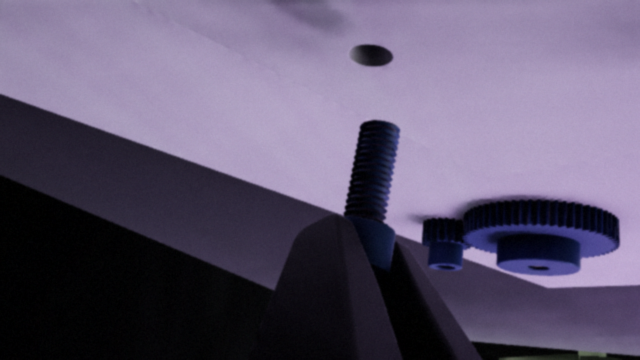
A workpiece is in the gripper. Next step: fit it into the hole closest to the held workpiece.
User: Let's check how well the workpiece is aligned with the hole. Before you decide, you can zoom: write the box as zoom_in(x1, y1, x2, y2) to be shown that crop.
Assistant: zoom_in(190, 0, 520, 330)
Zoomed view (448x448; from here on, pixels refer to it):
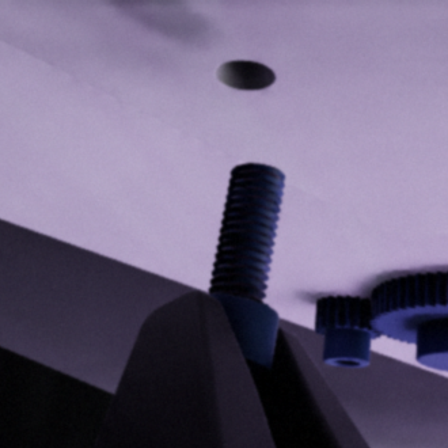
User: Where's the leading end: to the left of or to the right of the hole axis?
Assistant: right
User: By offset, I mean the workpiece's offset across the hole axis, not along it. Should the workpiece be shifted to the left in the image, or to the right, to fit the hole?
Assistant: It should be shifted to the left.
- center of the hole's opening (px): (244, 76)
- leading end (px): (258, 174)
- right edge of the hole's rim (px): (274, 79)
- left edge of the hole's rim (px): (215, 73)
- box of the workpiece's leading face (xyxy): [231, 162, 286, 185]
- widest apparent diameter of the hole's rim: 59 px
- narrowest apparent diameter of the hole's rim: 29 px
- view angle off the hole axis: 61.5°
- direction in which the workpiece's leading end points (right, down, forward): [0.19, -0.93, 0.31]
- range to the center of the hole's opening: 13.5 cm
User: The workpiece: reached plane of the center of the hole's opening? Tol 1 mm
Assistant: no
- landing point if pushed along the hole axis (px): (267, 77)
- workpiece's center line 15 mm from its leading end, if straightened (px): (248, 274)
